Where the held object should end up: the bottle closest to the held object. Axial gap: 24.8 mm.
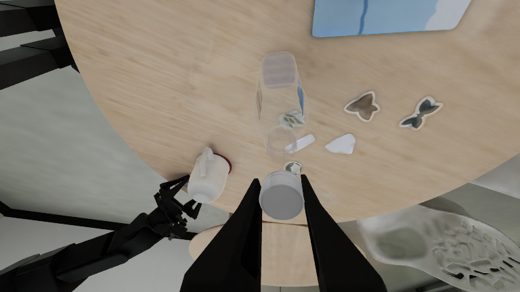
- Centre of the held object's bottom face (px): [282, 186]
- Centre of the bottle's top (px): [281, 151]
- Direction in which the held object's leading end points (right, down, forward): [0.13, -0.35, 0.93]
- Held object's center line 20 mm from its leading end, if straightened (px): [282, 208]
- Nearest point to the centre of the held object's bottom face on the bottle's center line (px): [281, 174]
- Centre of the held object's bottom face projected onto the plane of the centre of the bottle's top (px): [281, 164]
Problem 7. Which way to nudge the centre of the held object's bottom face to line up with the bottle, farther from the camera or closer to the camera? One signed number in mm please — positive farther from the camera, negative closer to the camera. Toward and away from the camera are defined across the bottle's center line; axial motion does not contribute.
-15.3
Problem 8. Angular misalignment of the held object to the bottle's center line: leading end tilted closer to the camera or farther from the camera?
Farther
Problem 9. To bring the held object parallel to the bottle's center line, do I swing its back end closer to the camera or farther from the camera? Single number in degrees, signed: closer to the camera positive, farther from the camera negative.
-21
